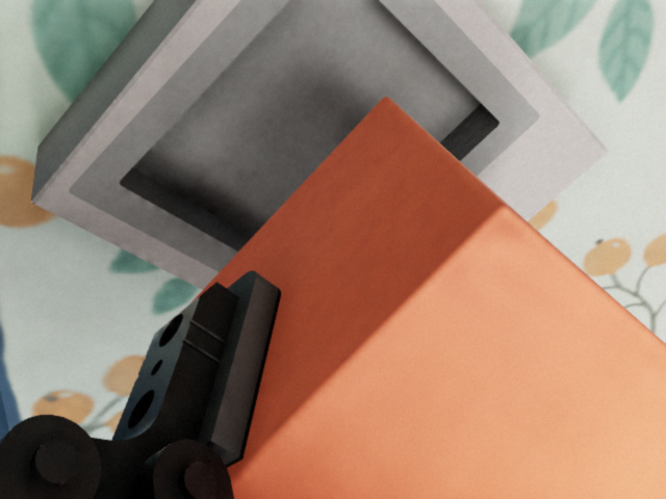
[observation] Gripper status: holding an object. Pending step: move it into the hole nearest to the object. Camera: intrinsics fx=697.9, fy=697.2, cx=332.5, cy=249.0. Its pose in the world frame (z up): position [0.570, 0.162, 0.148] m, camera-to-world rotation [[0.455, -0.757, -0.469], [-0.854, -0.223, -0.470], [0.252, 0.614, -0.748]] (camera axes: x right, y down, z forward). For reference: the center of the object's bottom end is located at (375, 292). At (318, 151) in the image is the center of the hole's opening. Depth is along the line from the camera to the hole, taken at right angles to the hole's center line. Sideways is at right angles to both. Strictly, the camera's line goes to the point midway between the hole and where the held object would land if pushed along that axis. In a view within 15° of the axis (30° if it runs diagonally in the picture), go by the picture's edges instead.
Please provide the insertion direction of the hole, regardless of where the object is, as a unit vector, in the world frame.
[0.00, 0.00, -1.00]
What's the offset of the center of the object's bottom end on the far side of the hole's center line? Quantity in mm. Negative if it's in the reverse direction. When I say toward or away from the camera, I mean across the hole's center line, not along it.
+19
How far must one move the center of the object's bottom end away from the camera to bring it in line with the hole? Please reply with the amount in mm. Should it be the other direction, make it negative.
-19
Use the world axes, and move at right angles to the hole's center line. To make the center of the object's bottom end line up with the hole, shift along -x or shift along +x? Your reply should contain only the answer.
+x
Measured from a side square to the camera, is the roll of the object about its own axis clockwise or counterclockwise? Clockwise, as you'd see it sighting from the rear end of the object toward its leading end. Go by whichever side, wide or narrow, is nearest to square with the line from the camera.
Counterclockwise
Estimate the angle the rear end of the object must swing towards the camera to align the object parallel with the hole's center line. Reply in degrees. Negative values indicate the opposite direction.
-15
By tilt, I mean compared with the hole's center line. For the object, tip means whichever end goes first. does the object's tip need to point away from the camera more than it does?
no
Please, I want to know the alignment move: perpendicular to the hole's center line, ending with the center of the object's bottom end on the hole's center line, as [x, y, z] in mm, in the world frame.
[13.7, 12.7, 0.0]
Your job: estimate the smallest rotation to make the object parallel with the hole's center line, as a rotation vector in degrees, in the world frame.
[11, -11, 0]
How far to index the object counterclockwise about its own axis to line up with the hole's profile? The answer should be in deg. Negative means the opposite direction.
0
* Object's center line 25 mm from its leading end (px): (402, 348)
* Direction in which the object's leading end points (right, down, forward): [-0.17, -0.41, 0.90]
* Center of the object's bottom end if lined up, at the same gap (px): (358, 236)
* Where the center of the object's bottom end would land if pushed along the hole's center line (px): (336, 205)
